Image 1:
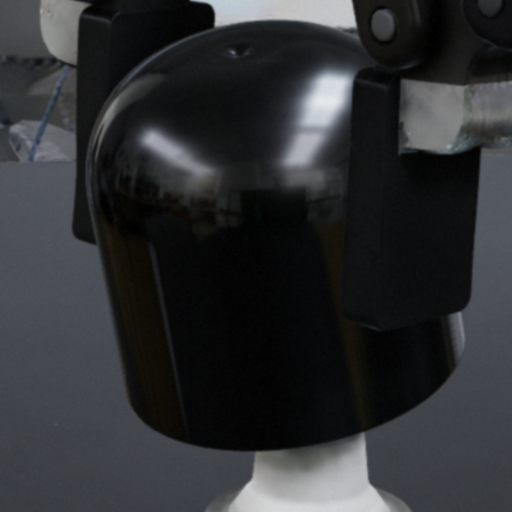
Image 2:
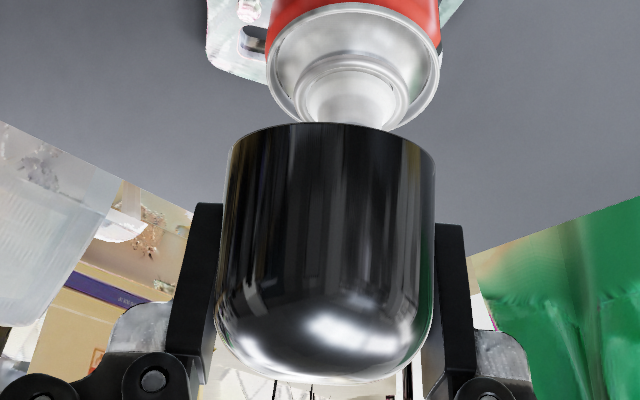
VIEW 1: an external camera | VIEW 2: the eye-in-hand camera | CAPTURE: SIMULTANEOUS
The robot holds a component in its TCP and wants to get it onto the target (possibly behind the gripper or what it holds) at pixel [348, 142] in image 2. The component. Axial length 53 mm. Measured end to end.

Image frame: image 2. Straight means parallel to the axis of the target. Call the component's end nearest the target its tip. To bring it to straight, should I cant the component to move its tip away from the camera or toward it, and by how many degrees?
Tip away from the camera, 15°
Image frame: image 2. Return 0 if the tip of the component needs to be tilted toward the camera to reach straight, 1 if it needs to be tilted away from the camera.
1
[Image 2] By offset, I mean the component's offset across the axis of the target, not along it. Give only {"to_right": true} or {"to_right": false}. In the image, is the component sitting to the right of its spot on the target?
{"to_right": false}
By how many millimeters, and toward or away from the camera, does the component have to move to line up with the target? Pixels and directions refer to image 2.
1 mm away from the camera.
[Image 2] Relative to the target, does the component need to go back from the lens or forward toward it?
Back from the lens, 1 mm.
